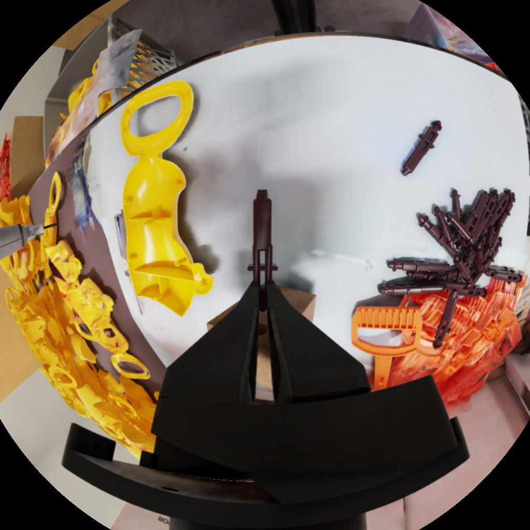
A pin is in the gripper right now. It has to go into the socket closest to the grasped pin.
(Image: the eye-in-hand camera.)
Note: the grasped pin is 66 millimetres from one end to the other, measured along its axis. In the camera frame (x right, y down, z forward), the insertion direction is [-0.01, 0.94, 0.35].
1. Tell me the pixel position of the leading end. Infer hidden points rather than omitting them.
(262, 311)

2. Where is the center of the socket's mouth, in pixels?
(258, 328)

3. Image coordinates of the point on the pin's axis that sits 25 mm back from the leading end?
(262, 270)

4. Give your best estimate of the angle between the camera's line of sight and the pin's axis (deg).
57

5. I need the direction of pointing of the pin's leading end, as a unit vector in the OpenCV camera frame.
[0.00, 0.94, 0.35]

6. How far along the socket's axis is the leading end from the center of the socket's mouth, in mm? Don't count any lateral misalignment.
15.1 mm

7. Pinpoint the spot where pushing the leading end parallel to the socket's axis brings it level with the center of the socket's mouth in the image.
(262, 331)

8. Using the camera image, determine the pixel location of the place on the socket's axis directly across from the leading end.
(257, 308)

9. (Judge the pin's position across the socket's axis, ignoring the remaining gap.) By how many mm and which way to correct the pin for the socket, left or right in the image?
2.9 mm left

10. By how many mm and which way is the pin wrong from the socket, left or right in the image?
2.9 mm right

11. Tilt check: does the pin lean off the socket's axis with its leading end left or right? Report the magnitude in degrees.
1° right

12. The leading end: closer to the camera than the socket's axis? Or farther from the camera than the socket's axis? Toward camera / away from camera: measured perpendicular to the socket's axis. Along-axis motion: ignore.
closer

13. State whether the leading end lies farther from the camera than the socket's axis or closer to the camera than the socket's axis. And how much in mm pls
2.8 mm closer
